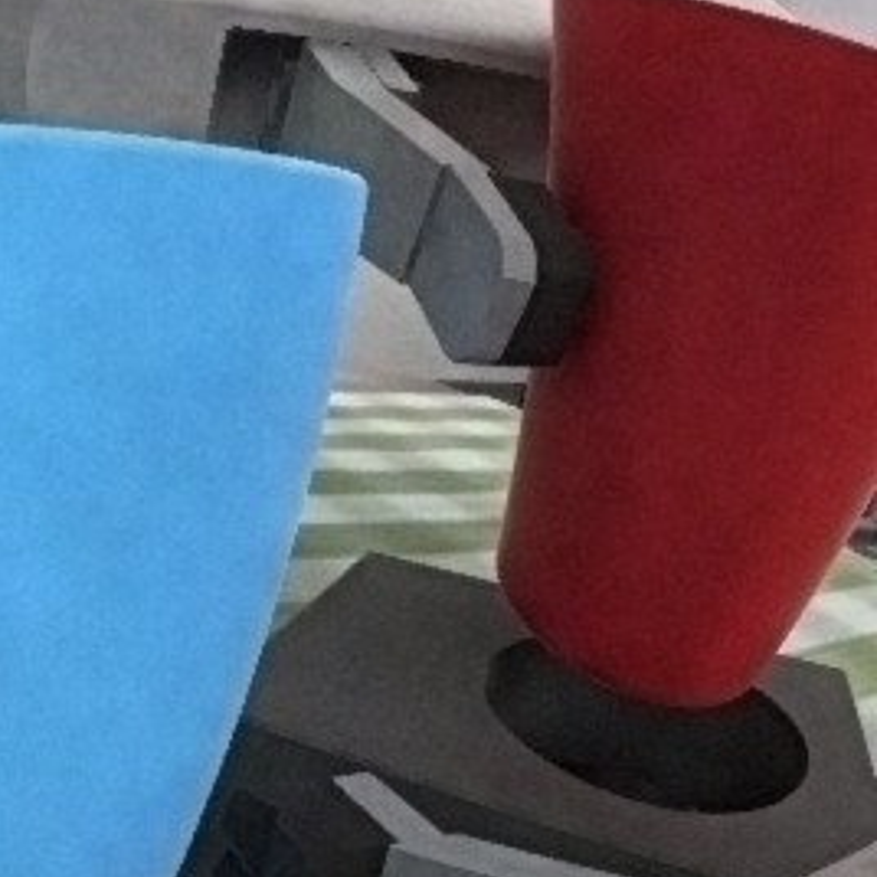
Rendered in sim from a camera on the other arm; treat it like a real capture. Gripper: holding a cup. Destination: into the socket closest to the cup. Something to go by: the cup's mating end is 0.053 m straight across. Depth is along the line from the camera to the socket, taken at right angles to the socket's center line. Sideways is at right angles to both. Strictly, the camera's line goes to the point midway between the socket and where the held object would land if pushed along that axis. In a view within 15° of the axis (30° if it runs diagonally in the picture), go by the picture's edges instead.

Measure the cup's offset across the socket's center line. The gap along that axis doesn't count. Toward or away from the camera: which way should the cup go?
Toward the camera

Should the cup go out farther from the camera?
No

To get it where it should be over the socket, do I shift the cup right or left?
right

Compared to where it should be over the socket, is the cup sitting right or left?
left

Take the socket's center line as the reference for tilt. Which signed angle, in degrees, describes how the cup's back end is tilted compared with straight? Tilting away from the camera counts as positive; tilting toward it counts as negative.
-9°

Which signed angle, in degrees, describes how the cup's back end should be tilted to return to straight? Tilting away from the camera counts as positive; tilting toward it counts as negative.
+9°

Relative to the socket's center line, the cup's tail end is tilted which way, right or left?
right

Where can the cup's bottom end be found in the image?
[628, 610]

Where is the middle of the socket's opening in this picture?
[649, 710]

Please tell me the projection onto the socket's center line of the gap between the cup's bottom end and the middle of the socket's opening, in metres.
0.0111 m

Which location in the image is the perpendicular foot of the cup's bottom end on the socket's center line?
[671, 639]

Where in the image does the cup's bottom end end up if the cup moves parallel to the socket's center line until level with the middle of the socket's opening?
[609, 678]

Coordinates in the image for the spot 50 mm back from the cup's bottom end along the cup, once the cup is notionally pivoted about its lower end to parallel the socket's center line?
[689, 264]
